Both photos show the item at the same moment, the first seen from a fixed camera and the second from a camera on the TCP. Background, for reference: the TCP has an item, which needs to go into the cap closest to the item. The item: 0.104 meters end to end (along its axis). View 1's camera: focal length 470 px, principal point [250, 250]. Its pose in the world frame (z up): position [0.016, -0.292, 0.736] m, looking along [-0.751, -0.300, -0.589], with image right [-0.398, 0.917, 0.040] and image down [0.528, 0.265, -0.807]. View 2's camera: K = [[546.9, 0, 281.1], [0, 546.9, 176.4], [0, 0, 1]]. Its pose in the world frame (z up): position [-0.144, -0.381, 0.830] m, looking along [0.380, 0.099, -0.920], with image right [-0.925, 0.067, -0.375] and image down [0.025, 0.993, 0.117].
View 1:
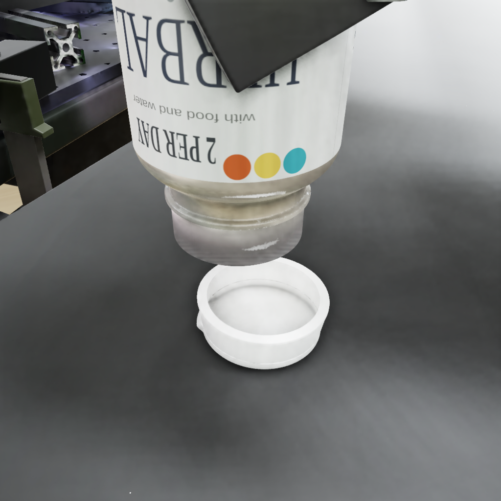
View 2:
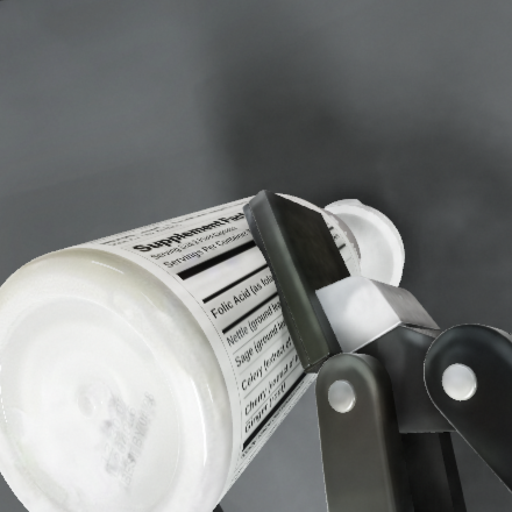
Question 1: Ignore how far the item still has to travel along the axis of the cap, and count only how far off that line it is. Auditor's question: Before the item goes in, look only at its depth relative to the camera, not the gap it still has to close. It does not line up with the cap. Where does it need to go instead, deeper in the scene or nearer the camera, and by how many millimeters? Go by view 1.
Deeper in the scene, 2 mm

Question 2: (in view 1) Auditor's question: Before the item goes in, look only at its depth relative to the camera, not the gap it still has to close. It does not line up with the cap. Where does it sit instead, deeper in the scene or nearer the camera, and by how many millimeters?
Nearer the camera, 2 mm

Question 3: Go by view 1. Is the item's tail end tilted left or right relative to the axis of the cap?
Left

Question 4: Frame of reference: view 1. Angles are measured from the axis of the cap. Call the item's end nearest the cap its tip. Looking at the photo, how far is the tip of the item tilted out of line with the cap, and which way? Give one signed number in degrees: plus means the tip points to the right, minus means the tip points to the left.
2°
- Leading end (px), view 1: [238, 227]
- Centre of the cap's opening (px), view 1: [263, 293]
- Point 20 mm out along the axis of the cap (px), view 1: [267, 241]
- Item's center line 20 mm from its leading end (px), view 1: [237, 160]
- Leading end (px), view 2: [309, 258]
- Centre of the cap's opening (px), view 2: [346, 260]
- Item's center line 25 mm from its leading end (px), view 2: [279, 278]
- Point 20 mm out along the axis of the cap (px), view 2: [330, 275]
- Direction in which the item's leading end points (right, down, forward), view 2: [0.39, -0.09, 0.92]
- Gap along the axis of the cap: 26 mm
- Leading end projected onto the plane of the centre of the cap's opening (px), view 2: [331, 241]
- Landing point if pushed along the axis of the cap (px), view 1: [236, 296]

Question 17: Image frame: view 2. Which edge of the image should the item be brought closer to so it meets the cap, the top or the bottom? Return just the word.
bottom

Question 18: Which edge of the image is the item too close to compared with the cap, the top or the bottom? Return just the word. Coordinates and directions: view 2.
top
